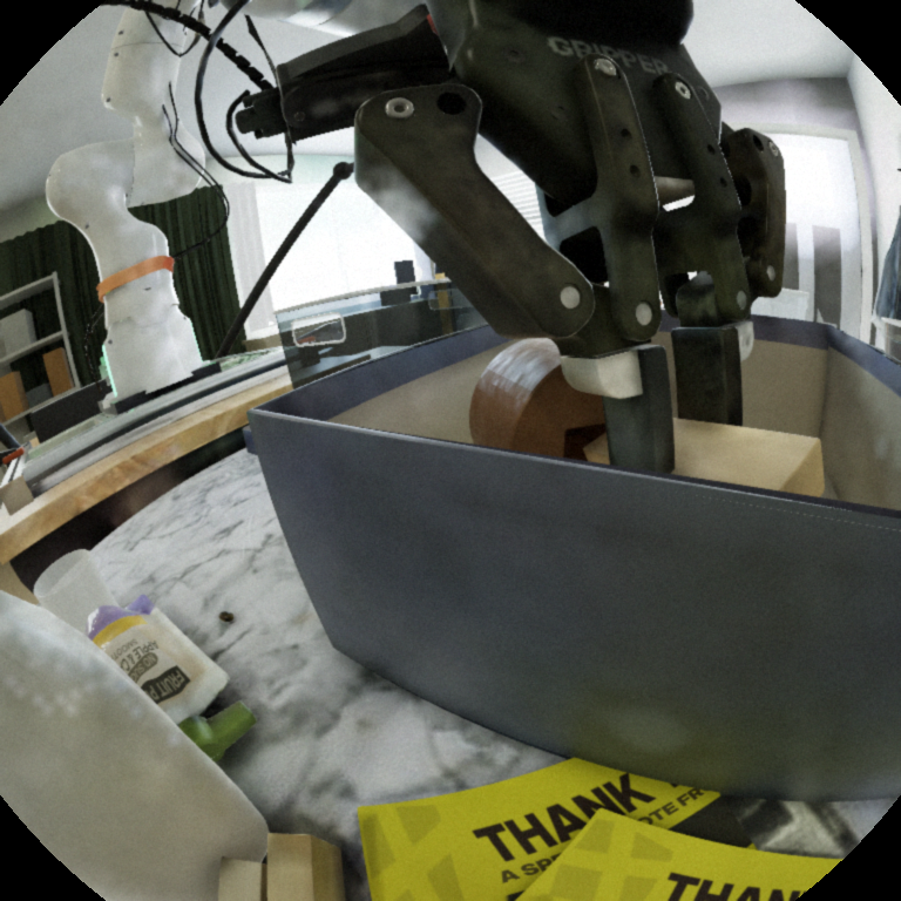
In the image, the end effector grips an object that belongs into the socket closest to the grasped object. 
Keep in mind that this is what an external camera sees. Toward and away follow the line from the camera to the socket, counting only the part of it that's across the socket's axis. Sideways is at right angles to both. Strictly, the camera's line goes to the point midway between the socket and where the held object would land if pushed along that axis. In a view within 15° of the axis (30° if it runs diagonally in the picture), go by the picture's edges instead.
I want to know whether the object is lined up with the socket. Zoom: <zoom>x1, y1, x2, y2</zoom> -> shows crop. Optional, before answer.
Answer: <zoom>530, 350, 830, 650</zoom>
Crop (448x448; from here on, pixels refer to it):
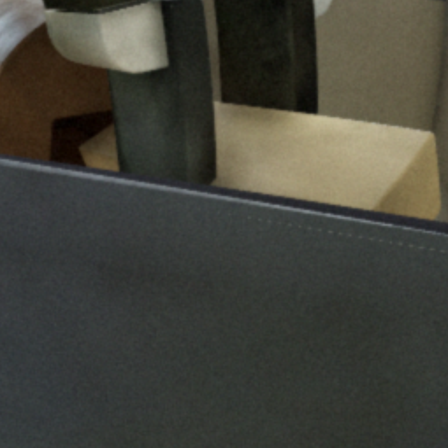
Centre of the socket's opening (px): (96, 142)
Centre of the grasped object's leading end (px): (127, 145)
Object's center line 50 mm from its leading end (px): (281, 185)
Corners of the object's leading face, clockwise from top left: (76, 146), (153, 93), (172, 144), (99, 198)
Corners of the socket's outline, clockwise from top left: (52, 119), (141, 105), (134, 163), (48, 182)
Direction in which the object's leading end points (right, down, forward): [-0.19, -0.15, 0.97]
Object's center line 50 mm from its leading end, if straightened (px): (280, 243)
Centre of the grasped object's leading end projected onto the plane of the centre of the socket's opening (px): (113, 137)
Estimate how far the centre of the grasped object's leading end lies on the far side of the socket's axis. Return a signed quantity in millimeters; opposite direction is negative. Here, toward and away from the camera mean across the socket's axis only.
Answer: +4.1
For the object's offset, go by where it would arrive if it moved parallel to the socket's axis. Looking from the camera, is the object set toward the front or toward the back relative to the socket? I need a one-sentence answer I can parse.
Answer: It is set toward the back.
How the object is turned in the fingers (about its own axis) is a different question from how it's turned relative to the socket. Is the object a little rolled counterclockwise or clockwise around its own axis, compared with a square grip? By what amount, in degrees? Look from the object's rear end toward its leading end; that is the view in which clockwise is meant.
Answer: Counterclockwise, 14°
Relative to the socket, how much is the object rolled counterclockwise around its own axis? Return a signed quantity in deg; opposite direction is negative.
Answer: +23
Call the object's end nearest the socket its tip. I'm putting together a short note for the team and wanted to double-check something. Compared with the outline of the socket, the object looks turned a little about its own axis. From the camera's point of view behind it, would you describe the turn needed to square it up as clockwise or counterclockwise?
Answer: Clockwise
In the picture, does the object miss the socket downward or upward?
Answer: It misses upward in the picture.
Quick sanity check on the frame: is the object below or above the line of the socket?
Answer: Above
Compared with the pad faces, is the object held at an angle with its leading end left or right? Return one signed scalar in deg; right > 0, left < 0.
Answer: 0
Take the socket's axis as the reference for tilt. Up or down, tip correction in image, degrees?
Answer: Up 10°
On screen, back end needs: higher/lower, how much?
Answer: Lower, 10°
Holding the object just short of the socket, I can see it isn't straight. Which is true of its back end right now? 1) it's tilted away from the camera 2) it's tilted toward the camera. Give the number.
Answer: 2
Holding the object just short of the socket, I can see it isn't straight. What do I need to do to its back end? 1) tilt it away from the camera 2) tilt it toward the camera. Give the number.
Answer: 1
